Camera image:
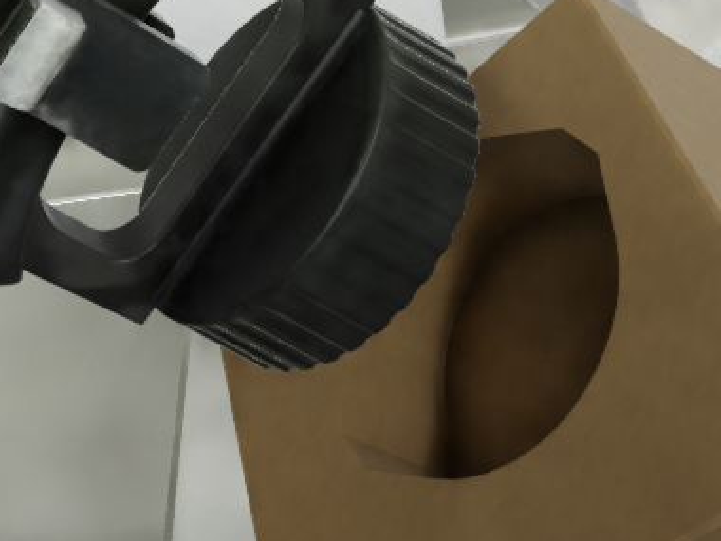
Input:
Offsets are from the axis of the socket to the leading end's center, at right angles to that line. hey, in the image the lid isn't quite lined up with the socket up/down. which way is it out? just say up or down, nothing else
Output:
up

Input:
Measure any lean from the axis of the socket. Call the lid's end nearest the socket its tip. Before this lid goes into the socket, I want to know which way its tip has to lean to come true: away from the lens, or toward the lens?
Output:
Away from the lens

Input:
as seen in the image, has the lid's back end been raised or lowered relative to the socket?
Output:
it's been raised.

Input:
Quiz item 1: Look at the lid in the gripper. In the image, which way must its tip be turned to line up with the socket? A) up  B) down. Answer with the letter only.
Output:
A

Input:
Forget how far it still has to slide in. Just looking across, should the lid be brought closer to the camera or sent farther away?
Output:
farther away
